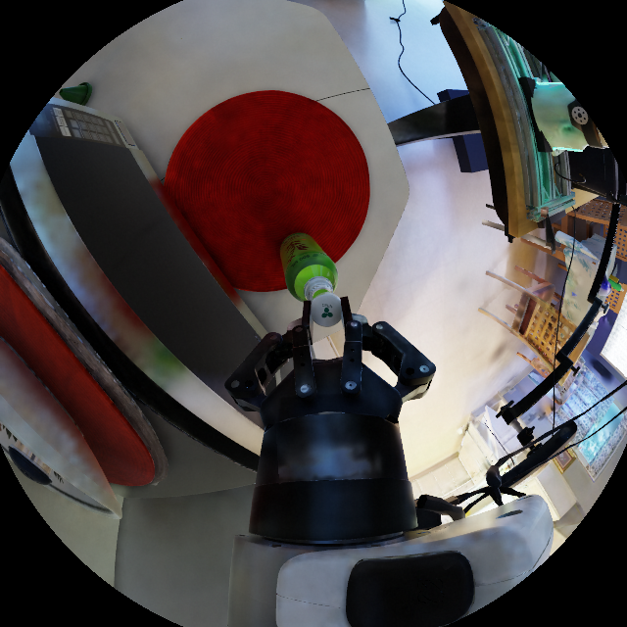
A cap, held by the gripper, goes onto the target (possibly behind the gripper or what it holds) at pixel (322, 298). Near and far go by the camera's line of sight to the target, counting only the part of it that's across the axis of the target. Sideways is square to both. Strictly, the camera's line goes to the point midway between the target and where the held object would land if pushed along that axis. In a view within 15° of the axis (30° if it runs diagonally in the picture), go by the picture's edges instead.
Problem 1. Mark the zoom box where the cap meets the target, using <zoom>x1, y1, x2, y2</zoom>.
<zoom>270, 240, 370, 340</zoom>
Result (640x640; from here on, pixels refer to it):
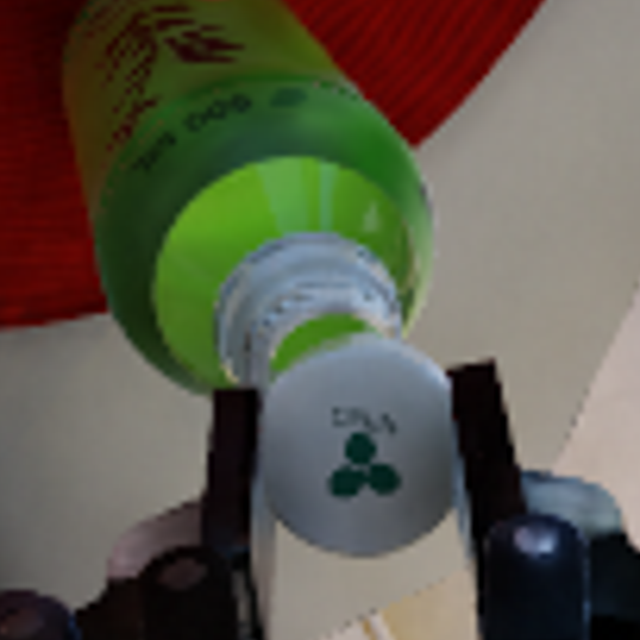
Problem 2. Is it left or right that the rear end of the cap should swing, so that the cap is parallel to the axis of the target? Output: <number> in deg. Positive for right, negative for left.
5
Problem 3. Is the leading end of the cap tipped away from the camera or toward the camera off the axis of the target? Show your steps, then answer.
Leading end at (362, 434)
10 mm back along its center line: (361, 445)
If it were straight, that would be at (378, 466)
The difference has a component of 23.2 px toward the camera
At about 5.97 px/mm, that's 23.2 / 5.97 = 3.9 mm
Its rear end leans asin(3.9 / 10) = 23° that way, so its leading end points away from the camera
Answer: away
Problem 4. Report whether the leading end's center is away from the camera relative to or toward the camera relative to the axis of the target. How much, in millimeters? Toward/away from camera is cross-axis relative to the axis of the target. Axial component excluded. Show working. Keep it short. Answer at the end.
Leading end at (362, 434), target at (331, 375)
Gap along the axis ≈ 19.4 mm
Pushed straight on, it lands at (334, 376)
Its miss has a component of 3.0 px away from the camera
Scale that way ≈ 5.51 px/mm
Offset = 3.0 / 5.51 = 0.5 mm
Answer: 0.5 mm away
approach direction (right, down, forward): [-0.18, -0.49, 0.85]
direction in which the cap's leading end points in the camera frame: [0.07, -0.19, 0.98]
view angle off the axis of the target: 29°
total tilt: 23°
